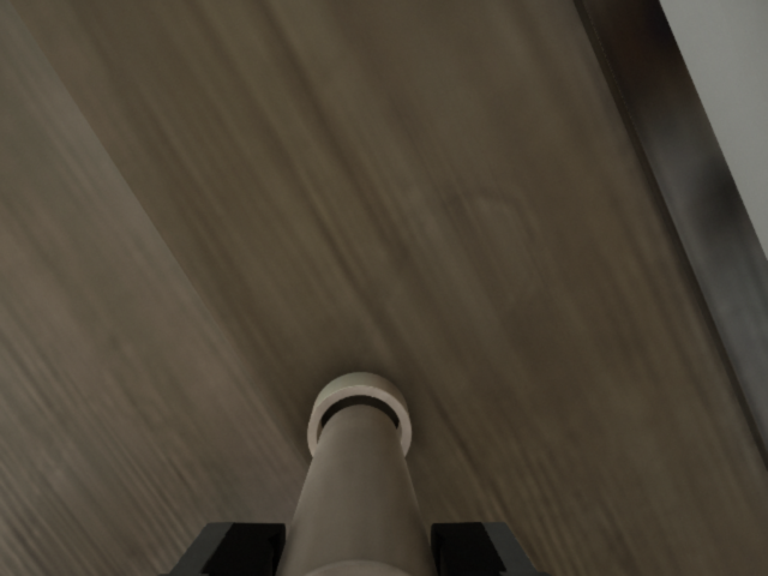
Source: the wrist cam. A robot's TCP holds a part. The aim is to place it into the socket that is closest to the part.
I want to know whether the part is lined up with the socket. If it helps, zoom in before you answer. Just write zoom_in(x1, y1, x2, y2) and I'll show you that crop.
zoom_in(200, 246, 530, 576)
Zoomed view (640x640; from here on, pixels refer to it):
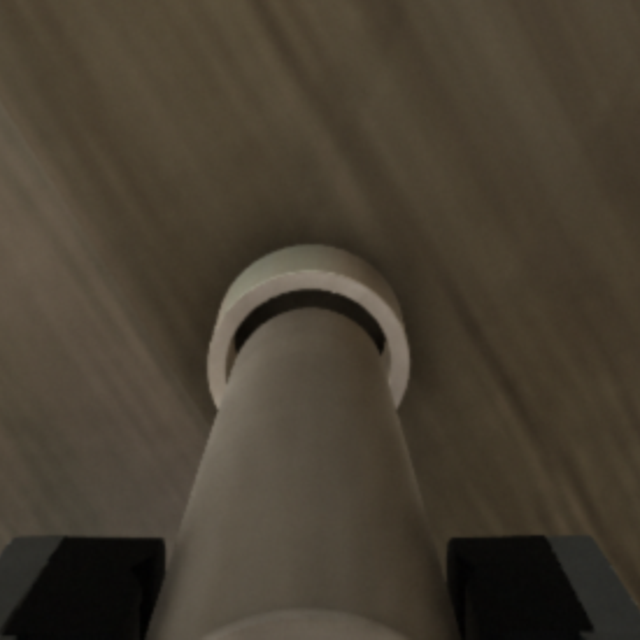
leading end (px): (308, 385)
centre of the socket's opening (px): (308, 367)
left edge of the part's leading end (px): (228, 385)
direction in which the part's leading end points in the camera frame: [-0.05, 0.04, 1.00]
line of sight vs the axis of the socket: 29°
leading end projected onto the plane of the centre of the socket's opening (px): (308, 365)
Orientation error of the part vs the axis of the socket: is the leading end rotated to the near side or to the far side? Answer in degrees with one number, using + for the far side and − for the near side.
11
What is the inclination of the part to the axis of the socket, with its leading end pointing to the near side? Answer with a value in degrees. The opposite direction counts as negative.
-11
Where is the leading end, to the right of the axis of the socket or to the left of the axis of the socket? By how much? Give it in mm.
0.0 mm
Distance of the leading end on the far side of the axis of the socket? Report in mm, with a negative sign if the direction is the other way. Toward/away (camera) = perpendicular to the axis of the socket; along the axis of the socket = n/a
-0.4
